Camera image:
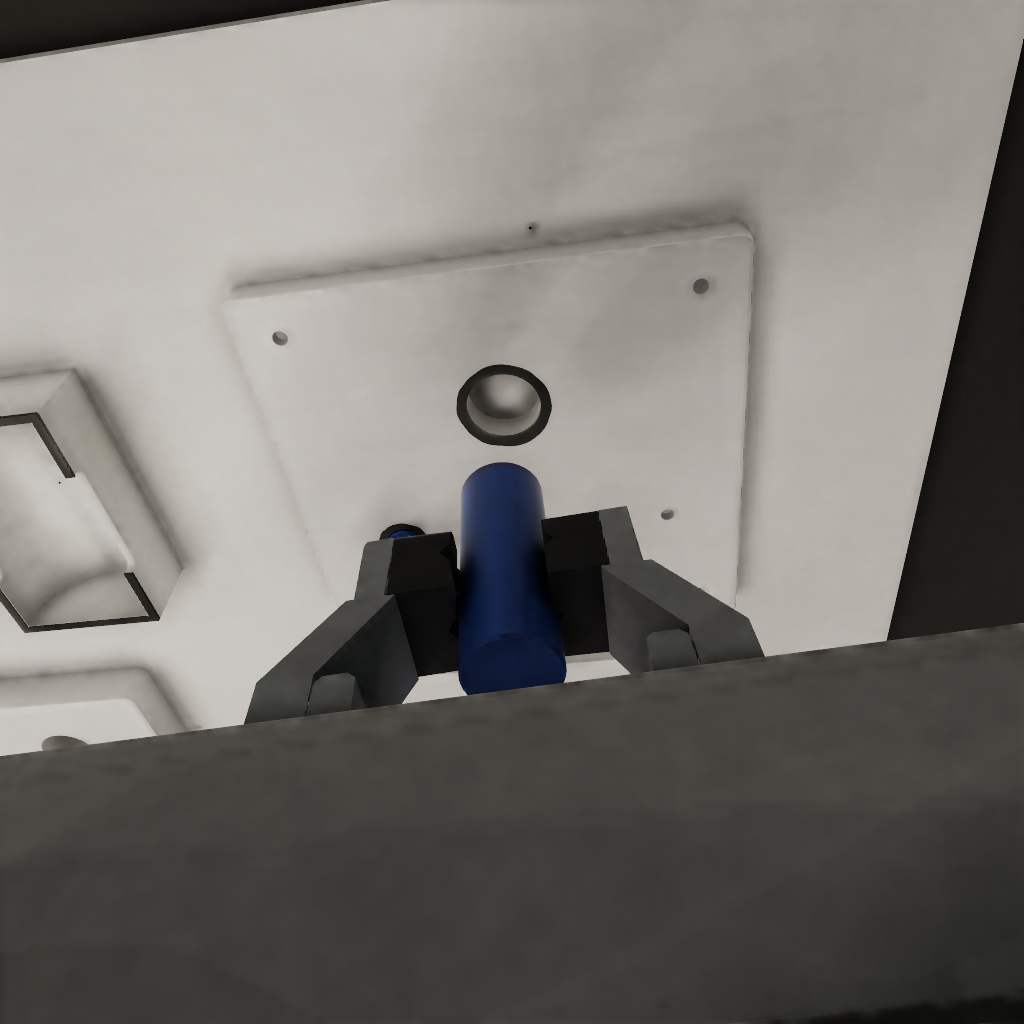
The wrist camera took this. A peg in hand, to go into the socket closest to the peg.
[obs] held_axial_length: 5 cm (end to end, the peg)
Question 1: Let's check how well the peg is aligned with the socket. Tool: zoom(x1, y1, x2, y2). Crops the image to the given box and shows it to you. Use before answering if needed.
zoom(240, 260, 750, 770)
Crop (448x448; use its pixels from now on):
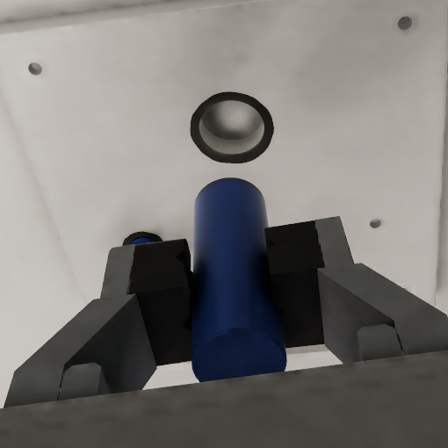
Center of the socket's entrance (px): x=231, y=129
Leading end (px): x=229, y=207
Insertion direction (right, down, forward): [0.01, -0.64, 0.77]
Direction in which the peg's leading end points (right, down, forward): [-0.04, -0.56, 0.83]
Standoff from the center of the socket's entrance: 33.1 mm
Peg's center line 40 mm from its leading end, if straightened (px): x=226, y=343
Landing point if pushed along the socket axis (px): x=231, y=128
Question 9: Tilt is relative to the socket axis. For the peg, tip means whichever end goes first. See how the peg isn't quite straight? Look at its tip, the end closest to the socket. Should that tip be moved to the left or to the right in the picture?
Right
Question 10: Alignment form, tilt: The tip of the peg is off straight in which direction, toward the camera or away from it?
The tip is off straight by 5.9° away from the camera.
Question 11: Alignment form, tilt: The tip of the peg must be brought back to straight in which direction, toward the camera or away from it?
The tip must be brought back 5.9° toward the camera.
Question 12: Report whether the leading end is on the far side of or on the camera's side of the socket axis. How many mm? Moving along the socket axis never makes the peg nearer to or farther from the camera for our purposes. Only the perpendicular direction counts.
Camera's side, 0.2 mm
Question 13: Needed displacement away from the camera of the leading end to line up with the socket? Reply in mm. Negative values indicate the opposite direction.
0.2
